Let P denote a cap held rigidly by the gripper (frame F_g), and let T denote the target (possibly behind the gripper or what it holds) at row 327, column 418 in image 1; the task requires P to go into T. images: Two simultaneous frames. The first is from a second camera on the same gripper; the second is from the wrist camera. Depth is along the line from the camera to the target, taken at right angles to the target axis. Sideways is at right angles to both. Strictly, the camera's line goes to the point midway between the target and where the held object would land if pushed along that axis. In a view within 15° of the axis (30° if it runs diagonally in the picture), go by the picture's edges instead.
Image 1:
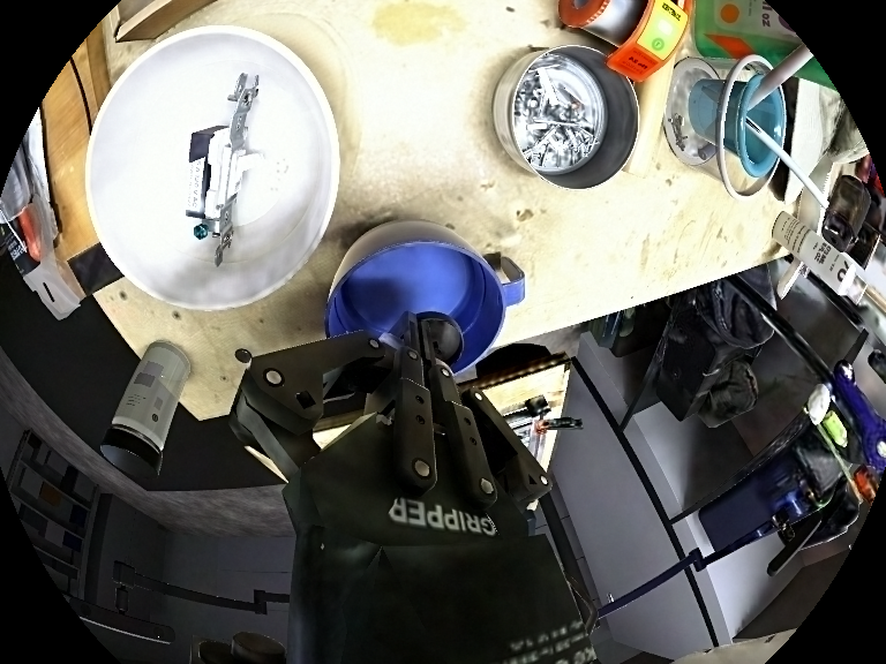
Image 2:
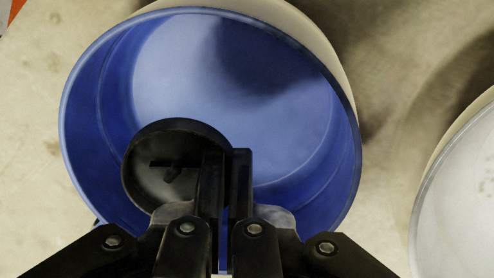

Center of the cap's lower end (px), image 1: (428, 339)
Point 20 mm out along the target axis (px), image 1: (424, 351)
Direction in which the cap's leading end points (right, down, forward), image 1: [-0.12, -0.56, 0.82]
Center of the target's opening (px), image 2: (205, 158)
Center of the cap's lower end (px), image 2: (181, 165)
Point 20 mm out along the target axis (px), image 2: (191, 191)
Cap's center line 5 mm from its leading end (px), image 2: (180, 173)
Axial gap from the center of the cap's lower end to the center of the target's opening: 6.5 mm
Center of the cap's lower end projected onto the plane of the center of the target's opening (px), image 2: (186, 155)
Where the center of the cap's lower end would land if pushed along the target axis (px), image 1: (426, 332)
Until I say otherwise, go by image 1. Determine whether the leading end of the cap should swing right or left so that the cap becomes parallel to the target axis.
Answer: Left
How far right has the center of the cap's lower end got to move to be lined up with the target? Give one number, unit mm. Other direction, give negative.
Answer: -4.0
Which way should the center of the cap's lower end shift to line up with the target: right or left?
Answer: Left
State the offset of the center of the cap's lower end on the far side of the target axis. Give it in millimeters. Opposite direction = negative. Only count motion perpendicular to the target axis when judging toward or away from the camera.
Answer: 5.3
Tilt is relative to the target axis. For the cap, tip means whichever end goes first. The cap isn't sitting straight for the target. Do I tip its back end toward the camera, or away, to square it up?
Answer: Away
